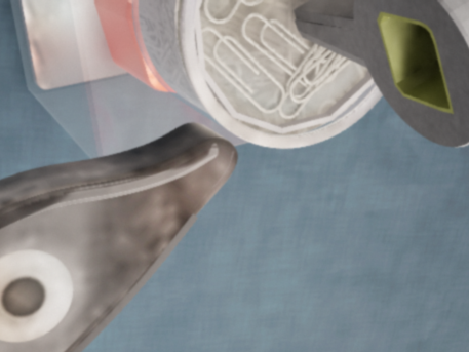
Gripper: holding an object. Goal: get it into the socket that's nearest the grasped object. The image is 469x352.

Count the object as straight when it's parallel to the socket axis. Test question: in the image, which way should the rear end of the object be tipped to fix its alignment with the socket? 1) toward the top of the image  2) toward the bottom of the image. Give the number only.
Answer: 1

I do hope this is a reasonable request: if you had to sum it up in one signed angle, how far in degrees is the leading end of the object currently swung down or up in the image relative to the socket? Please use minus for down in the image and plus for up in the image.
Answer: +5°

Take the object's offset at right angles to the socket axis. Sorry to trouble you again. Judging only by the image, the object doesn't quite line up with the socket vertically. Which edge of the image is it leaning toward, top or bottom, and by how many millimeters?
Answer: Top, 5.7 mm

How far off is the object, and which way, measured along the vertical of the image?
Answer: 5.7 mm toward the top

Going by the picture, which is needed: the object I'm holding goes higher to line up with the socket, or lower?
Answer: lower
